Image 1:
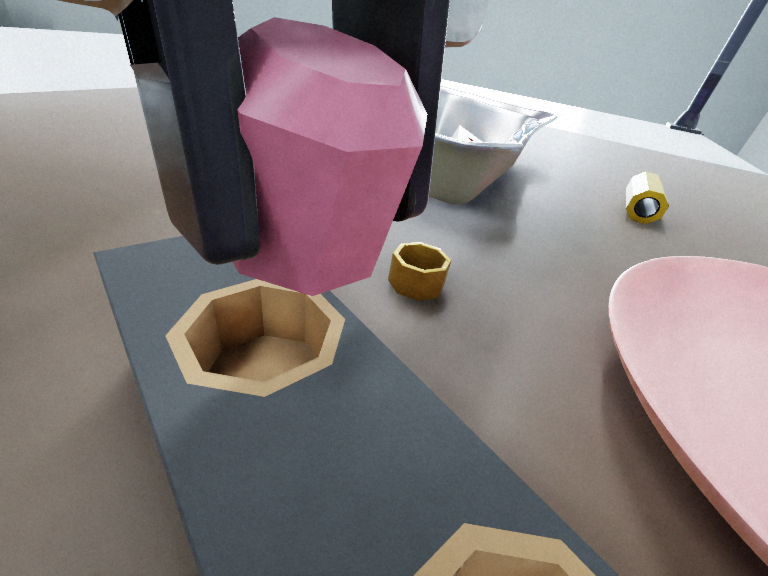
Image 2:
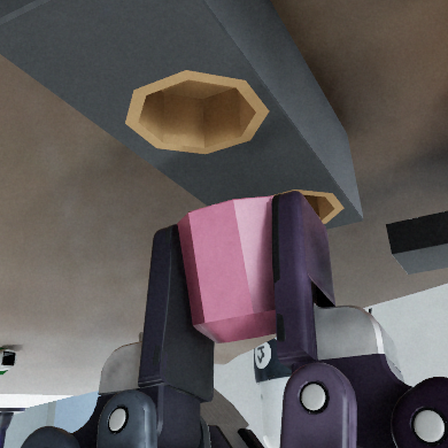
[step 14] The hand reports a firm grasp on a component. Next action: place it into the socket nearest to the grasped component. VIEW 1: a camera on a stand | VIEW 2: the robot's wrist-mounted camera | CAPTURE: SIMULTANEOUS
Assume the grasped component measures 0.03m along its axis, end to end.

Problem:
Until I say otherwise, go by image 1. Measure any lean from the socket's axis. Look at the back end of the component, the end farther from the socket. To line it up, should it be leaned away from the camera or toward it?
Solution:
Away
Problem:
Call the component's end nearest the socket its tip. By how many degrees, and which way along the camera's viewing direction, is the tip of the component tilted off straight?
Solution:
13° away from the camera
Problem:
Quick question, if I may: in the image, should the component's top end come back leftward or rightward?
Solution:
It should come back 6° leftward.
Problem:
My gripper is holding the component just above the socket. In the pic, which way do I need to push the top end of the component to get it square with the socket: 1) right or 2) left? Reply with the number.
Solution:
2
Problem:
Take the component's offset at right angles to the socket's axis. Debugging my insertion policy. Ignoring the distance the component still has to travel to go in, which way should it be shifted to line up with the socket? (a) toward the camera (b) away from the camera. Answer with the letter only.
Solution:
b
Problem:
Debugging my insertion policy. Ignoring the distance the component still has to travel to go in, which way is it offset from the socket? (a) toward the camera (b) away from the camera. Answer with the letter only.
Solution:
a
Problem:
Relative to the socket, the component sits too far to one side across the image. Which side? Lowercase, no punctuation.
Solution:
right
